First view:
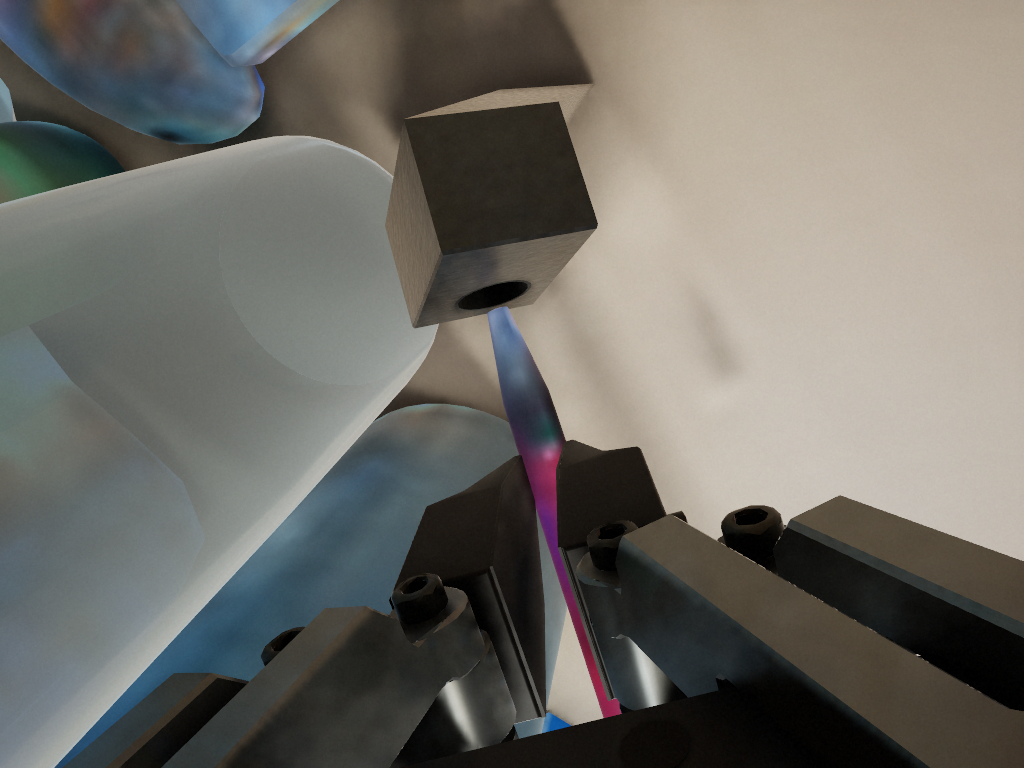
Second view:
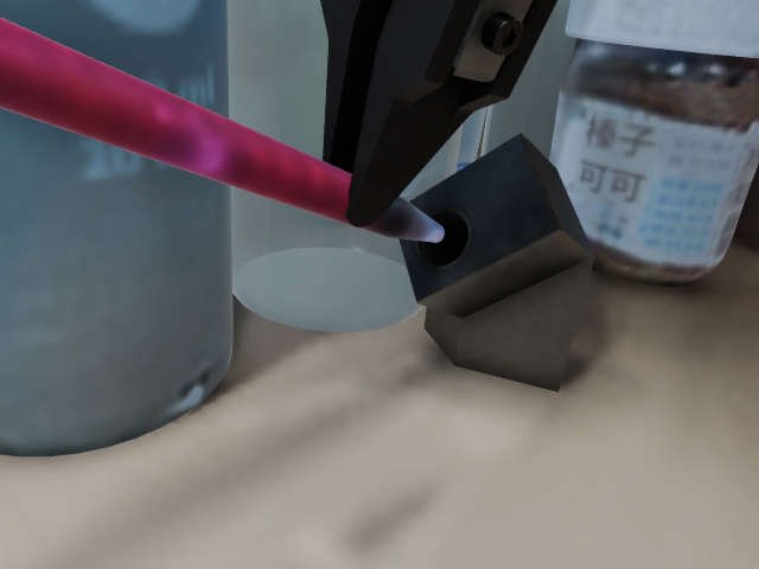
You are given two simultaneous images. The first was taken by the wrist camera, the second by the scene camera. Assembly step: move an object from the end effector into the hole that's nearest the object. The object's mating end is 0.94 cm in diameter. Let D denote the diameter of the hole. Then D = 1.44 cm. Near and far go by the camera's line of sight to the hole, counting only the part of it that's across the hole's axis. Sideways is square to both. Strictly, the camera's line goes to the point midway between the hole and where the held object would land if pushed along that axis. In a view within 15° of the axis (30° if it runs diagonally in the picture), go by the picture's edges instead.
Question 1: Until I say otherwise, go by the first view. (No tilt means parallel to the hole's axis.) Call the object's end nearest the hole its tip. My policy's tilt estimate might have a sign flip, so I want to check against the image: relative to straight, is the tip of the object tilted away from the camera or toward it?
The tip is tilted toward the camera.

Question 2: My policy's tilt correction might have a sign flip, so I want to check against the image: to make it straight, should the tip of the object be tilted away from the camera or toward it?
The tip should be tilted away from the camera.

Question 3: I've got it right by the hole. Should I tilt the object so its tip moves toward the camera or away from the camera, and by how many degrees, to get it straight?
Tip away from the camera, 3°

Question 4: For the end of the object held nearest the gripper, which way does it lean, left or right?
right

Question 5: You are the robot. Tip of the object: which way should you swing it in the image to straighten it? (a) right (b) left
a
